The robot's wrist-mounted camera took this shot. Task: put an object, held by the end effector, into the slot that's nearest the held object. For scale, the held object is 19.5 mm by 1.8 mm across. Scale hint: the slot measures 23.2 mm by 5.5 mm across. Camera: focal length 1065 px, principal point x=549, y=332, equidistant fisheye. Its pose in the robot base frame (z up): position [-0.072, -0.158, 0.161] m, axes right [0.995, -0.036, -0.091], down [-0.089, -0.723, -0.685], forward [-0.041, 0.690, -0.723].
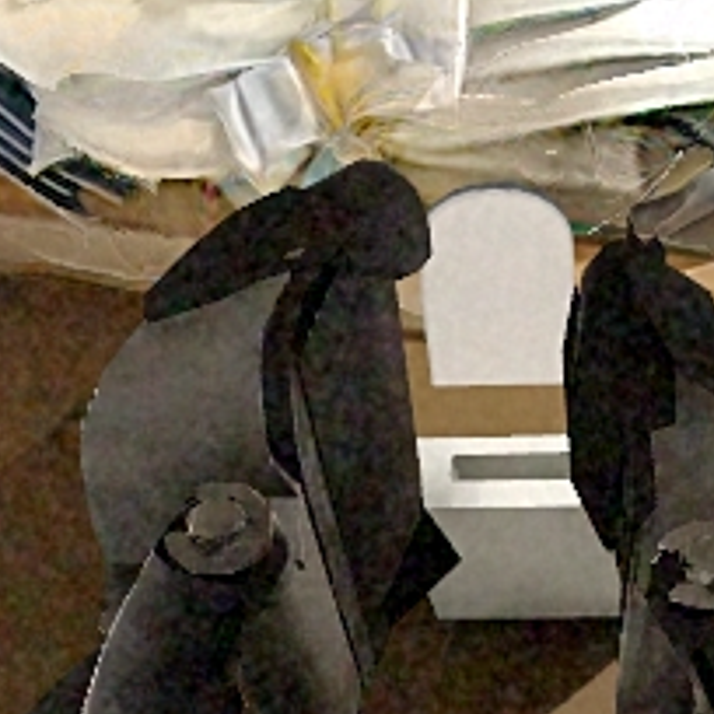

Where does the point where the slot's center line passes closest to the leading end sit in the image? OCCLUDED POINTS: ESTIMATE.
x=499, y=349
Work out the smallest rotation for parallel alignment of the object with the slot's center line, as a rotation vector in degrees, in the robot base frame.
[-6, -5, 0]
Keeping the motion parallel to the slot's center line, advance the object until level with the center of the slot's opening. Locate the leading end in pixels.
x=525, y=495
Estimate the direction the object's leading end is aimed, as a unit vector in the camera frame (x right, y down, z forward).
[-0.01, 0.61, 0.79]
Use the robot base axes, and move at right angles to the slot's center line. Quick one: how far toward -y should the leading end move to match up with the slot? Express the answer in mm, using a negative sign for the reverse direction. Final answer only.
-5.8
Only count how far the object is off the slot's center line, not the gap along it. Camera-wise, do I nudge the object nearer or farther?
farther
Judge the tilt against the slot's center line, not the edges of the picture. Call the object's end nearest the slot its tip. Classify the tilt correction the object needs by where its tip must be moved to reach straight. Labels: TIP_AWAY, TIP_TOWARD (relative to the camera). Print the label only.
TIP_TOWARD
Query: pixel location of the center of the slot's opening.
x=521, y=466
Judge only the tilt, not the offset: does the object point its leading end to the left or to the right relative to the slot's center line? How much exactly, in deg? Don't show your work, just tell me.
left, 4 deg
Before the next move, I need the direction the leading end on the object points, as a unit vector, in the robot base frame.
[-0.09, 0.10, -0.99]
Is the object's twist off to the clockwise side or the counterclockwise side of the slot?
counterclockwise
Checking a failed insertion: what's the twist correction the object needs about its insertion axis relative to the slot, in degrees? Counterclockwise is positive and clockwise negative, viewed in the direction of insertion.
-4°
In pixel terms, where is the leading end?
x=503, y=380
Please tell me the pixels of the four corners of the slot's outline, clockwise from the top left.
x=451, y=454, x=593, y=451, x=593, y=478, x=448, y=481
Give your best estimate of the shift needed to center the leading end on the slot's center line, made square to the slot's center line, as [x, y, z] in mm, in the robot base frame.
[-0.5, 5.8, 0.0]
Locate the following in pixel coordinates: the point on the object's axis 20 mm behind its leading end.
x=498, y=286
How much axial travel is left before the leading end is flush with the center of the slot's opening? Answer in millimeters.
27.9 mm
